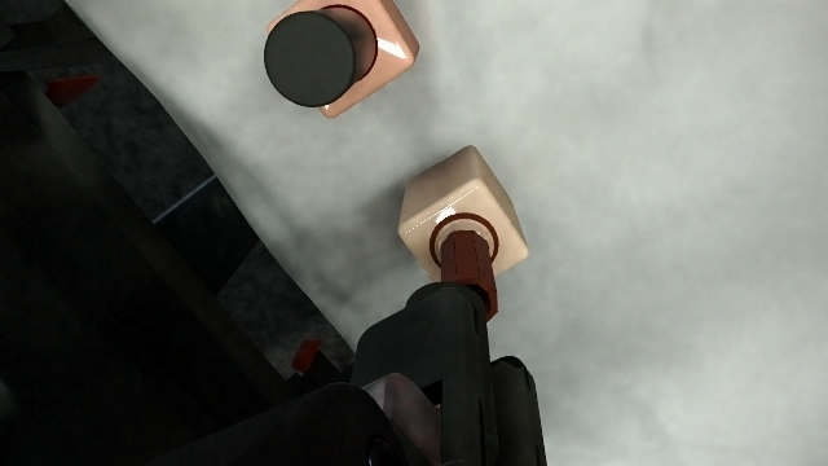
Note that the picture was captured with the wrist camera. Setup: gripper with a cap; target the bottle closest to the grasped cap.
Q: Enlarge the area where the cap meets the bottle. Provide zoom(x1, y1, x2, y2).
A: zoom(360, 220, 540, 400)
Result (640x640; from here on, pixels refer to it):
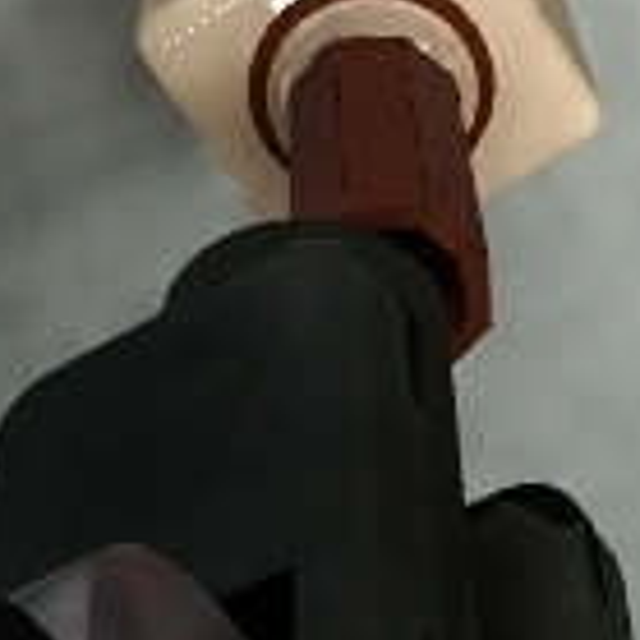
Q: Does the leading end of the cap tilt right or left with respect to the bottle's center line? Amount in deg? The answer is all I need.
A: right, 0.8°
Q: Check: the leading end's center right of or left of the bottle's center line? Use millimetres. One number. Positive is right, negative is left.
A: -5.3
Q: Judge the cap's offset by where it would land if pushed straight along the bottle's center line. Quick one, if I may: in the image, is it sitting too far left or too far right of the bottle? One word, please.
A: left
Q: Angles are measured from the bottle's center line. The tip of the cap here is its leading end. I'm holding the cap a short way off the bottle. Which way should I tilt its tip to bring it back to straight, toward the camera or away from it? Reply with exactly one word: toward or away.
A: away
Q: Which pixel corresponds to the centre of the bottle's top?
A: [391, 297]
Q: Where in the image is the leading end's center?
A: [303, 328]
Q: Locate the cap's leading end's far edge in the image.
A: [311, 433]
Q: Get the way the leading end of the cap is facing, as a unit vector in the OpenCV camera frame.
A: [0.04, -0.56, 0.83]
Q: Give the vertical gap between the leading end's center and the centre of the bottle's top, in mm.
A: 3.8 mm
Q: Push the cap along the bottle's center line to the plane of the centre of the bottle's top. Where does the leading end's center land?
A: [303, 297]
